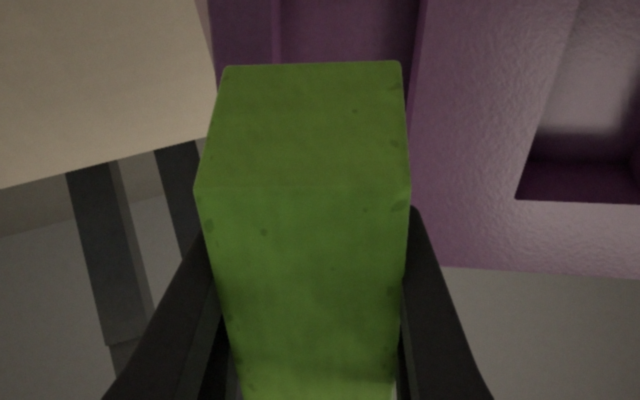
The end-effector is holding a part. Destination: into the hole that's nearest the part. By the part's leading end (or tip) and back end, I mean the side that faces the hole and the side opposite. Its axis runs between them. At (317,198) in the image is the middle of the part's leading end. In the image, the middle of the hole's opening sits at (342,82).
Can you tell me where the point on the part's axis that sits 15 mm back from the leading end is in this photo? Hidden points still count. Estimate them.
(313,261)
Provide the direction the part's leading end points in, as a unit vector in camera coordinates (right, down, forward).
[0.04, -0.72, 0.70]
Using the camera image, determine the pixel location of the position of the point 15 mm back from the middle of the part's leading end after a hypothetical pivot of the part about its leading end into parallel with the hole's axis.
(310,258)
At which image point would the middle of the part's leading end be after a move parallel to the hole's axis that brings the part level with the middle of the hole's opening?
(330,81)
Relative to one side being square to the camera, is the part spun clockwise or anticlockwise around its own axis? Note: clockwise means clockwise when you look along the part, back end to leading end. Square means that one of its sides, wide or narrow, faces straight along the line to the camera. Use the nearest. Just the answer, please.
anticlockwise
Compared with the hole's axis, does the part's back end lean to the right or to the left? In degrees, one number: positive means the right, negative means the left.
+2
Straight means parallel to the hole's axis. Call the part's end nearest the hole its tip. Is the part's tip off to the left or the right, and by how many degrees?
The left, 2°
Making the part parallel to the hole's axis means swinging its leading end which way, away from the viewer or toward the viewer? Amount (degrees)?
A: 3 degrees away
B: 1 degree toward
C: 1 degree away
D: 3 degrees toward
A
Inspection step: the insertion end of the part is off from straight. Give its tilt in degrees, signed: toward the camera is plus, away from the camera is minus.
3°
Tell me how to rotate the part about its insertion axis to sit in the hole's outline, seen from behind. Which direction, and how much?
Clockwise, 3 degrees
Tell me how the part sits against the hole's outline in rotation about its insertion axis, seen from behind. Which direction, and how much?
Counterclockwise, 3 degrees
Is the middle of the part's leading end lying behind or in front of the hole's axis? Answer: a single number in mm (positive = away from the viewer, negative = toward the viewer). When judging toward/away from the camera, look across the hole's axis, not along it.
0
